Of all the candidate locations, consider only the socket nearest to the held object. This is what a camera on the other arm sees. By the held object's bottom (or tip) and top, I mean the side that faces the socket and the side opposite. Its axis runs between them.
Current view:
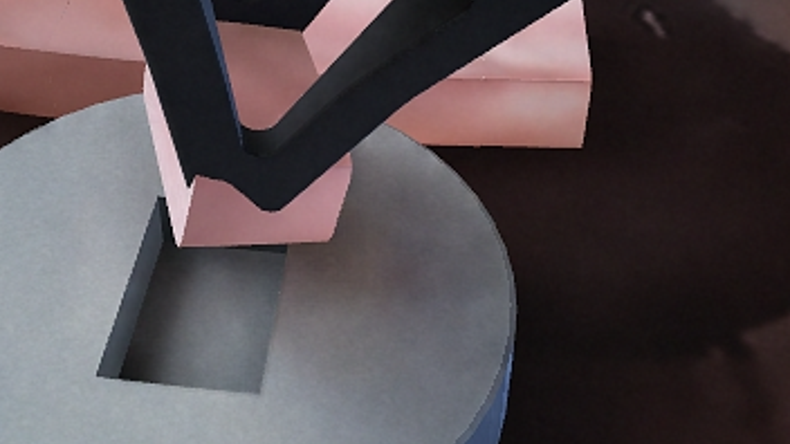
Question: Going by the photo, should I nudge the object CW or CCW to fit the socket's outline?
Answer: Nudge it 23° CW.

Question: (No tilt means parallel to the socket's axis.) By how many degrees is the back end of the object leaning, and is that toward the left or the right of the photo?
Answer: 13°, toward the right.

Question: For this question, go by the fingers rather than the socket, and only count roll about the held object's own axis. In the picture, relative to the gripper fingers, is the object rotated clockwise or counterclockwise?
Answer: It's rotated counterclockwise.

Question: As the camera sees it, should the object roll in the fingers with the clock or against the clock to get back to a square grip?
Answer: with the clock

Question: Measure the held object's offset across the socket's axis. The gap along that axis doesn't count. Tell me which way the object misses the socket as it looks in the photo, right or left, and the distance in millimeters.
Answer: Right, 6.0 millimeters

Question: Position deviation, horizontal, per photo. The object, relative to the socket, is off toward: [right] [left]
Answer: Right

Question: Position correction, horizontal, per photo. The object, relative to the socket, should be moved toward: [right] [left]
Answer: Left

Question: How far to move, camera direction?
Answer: 20.2 mm toward the camera.

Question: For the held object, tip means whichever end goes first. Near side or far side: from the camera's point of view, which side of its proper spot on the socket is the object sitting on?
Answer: Far side

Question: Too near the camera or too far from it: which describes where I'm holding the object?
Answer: Too far from it.
